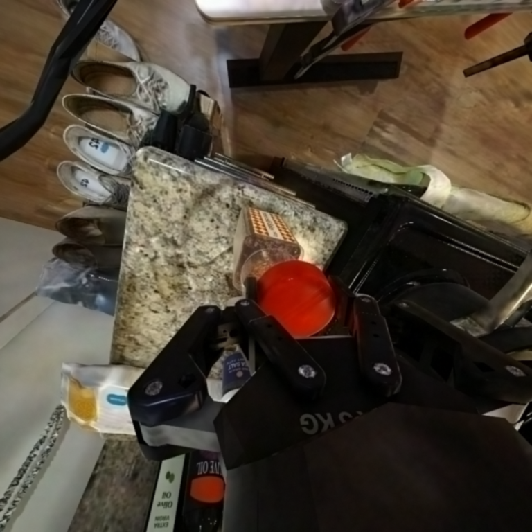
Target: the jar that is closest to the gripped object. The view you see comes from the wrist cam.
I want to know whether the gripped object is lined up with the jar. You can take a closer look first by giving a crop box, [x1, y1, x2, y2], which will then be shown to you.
[240, 210, 390, 360]
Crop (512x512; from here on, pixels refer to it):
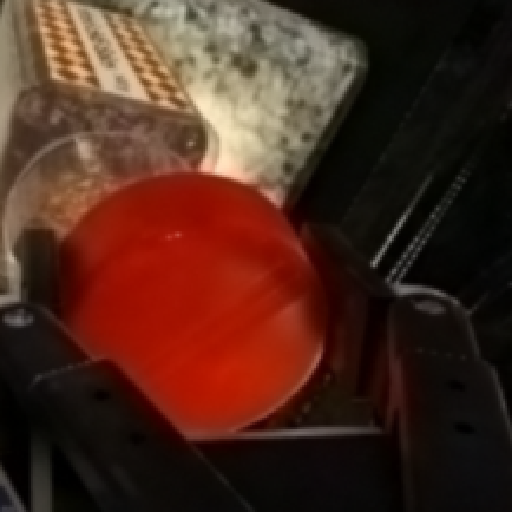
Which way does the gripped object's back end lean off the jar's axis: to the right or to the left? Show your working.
Leading end at [175, 283]
20 mm back along its center line: [193, 340]
If it were straight, that would be at [198, 340]
The difference has a component of 5.1 px to the left
At about 4.92 px/mm, that's 5.1 / 4.92 = 1.0 mm
Its back end leans asin(1.0 / 20) = 3° that way, so its leading end points to the right
Answer: Left
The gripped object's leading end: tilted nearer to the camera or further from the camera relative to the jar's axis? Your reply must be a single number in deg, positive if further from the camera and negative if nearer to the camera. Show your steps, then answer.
Leading end at [175, 283]
20 mm back along its center line: [193, 340]
If it were straight, that would be at [198, 340]
The difference has a component of 2.1 px nearer to the camera
At about 3.71 px/mm, that's 2.1 / 3.71 = 0.6 mm
Its back end leans asin(0.6 / 20) = 2° that way, so its leading end points further from the camera
Answer: 2
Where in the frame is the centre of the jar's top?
[116, 270]
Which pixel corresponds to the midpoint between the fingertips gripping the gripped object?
[174, 259]
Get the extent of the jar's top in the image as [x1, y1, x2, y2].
[8, 174, 222, 354]
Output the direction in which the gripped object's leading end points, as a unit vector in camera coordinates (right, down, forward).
[-0.08, -0.47, 0.88]
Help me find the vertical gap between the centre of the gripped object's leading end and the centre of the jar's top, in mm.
8.2 mm
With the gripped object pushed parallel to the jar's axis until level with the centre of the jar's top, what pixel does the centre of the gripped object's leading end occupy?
[167, 263]
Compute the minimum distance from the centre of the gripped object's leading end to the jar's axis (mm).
12.1 mm
